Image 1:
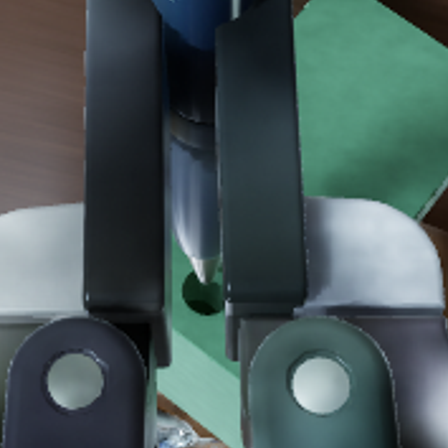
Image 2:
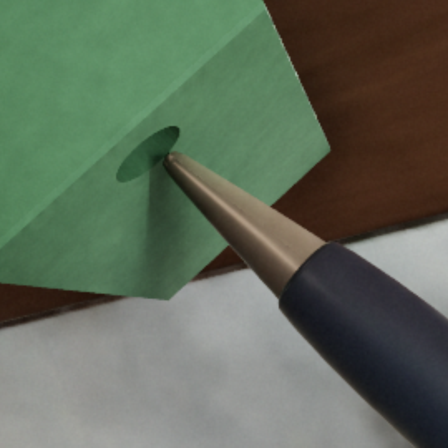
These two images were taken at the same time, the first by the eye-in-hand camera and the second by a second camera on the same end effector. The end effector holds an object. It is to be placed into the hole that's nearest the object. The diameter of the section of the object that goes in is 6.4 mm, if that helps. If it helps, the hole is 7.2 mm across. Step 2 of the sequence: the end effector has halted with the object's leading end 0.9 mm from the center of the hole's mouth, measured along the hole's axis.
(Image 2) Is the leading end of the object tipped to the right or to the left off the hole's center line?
Left
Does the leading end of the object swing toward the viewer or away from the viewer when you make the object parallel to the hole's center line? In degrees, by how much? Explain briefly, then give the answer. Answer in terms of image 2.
Leading end at x=167, y=156
20 mm back along its center line: x=331, y=299
If it were straight, that would be at x=315, y=316
The difference has a component of 0.7 px toward the viewer
At about 0.92 px/mm, that's 0.7 / 0.92 = 0.8 mm
Its tail end leans asin(0.8 / 20) = 2° that way, so its leading end points away from the viewer
So: 2° toward
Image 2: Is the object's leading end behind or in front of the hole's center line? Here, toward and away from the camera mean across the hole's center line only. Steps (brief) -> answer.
Image 2: leading end at x=167, y=156, hole at x=148, y=154
Image 1: leading end at x=206, y=279, hole at x=206, y=291
Let g be the gap along the axis, d the offset away from image 2's camera, and s the offset to the right in image 2
s ≈ 1.1 mm
In image 2 it looks 1.2 mm out along the axis: 0.95 g + 0.32 d = 1.2
In image 1 it looks 1.7 mm out along the axis: 0.32 g + 0.87 d + 0.38 s = 1.7
Solving: g = 0.9 mm, d = 1.2 mm
So: Behind
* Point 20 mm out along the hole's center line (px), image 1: x=221, y=245
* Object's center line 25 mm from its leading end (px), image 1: x=206, y=210
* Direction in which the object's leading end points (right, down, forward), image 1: [0.10, 0.41, 0.90]
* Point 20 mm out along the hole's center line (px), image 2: x=298, y=317
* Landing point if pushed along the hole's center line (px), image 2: x=160, y=149
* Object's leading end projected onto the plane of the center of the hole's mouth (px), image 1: x=206, y=280
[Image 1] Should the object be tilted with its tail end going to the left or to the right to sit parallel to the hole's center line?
Right
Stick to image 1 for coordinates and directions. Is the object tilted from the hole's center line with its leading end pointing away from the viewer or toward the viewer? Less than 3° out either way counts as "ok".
ok
